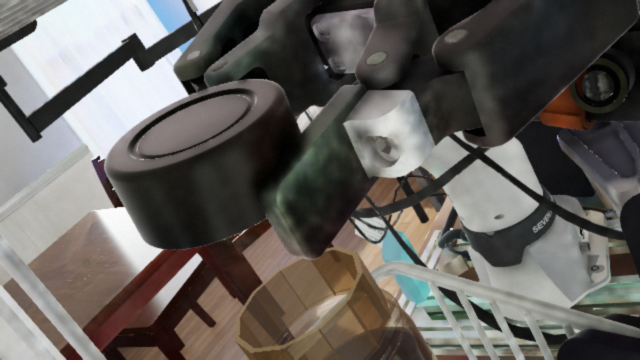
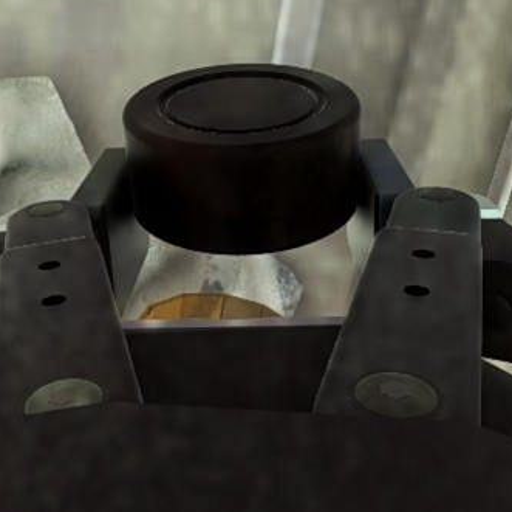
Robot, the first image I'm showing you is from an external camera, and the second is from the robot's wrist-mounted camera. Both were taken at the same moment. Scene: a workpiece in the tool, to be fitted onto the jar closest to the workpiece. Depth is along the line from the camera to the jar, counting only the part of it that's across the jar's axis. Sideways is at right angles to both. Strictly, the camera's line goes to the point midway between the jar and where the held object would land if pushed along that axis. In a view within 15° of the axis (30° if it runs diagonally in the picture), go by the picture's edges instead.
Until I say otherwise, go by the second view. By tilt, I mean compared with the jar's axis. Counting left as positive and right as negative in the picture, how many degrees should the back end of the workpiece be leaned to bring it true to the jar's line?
-9.9°
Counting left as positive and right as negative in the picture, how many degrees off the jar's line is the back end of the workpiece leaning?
9.9°
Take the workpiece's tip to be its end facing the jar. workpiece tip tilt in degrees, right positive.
9.9
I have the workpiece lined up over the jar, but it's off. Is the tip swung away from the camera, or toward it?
Away from the camera.
